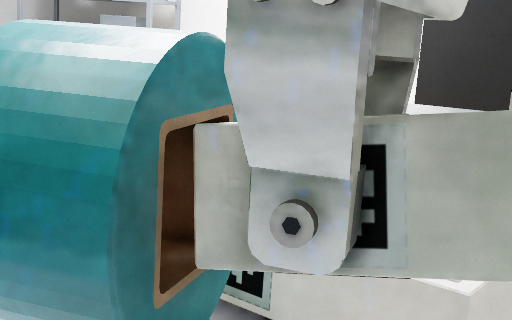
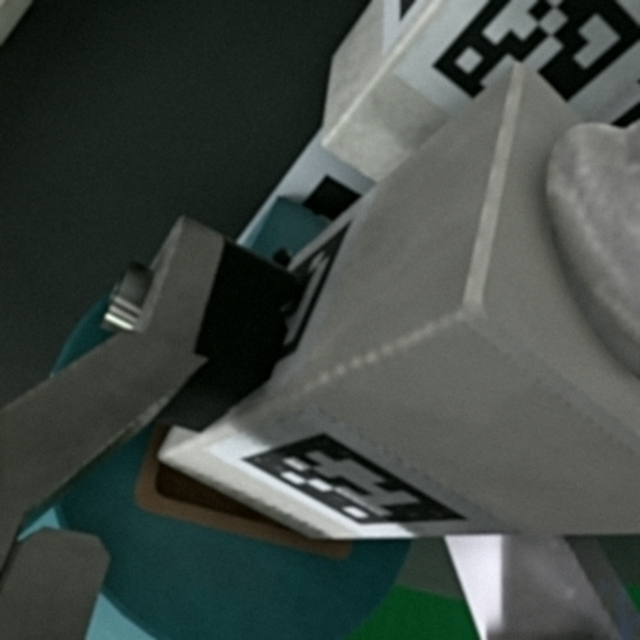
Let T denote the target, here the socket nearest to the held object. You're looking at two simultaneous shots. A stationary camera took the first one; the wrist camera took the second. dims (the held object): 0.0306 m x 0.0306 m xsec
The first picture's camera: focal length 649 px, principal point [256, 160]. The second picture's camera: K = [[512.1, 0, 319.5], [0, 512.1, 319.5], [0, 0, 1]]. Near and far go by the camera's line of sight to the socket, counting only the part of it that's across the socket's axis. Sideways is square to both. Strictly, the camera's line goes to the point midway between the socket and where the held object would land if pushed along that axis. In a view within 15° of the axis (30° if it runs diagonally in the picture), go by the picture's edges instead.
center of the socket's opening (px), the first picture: [197, 197]
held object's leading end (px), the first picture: [221, 193]
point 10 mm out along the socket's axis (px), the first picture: [238, 204]
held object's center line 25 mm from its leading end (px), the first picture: [328, 193]
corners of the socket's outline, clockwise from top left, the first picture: [165, 132], [229, 113], [222, 247], [158, 297]
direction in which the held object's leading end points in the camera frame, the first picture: [-0.93, 0.02, 0.35]
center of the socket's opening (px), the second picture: [268, 424]
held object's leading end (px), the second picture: [272, 418]
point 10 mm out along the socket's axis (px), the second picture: [295, 405]
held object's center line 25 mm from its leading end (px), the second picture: [356, 384]
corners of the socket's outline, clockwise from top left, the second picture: [202, 313], [350, 375], [340, 544], [150, 494]
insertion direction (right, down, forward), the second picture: [-0.53, 0.47, 0.70]
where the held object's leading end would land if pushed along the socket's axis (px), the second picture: [259, 428]
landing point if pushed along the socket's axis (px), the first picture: [200, 190]
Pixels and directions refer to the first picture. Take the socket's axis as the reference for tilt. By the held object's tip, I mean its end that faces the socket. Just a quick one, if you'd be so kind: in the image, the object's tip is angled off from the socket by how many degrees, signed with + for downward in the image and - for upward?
+8°
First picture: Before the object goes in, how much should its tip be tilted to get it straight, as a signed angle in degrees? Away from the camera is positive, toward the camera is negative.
-3°
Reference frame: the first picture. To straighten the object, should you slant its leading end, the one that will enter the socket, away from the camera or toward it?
toward
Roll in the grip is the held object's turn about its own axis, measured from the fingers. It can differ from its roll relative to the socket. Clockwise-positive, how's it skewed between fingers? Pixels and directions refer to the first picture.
+11°
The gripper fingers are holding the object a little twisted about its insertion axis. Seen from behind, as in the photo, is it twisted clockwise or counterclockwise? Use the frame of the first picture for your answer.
Clockwise
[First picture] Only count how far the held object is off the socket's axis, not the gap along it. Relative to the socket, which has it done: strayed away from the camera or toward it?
away
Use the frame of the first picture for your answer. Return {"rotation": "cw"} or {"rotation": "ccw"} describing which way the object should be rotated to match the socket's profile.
{"rotation": "ccw"}
